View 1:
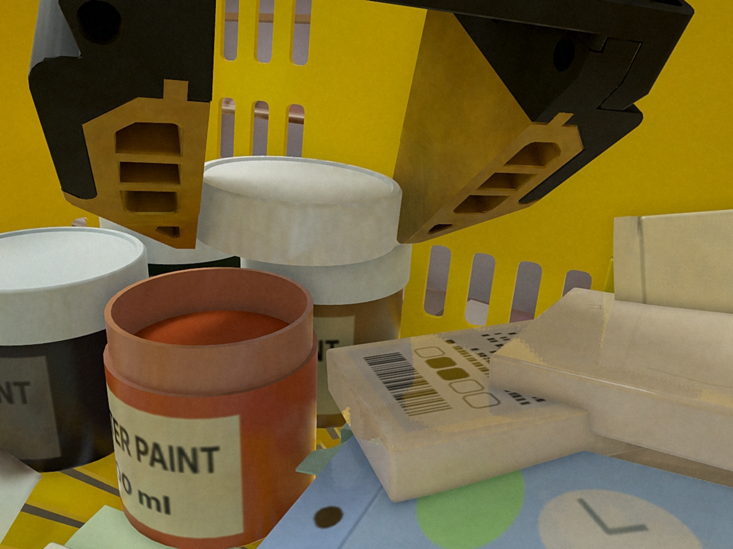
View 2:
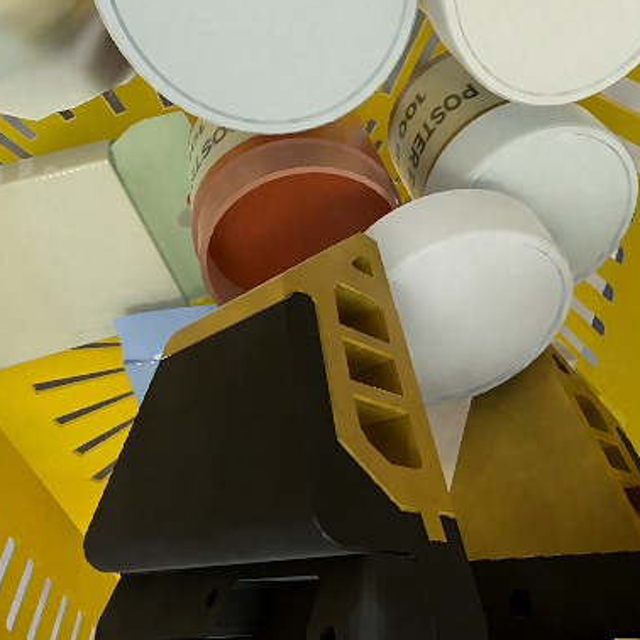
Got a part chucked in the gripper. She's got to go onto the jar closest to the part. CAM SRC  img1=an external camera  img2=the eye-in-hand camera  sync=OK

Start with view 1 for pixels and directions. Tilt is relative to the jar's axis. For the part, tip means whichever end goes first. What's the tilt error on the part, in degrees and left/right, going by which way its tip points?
3° left
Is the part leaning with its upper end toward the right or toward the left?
Its upper end is leaning toward the right.
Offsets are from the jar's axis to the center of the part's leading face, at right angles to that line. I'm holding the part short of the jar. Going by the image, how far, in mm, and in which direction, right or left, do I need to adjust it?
21.2 mm, left
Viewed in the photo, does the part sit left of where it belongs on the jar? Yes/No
No
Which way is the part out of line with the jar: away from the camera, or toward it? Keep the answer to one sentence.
It is out of line away from the camera.
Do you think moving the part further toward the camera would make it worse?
No
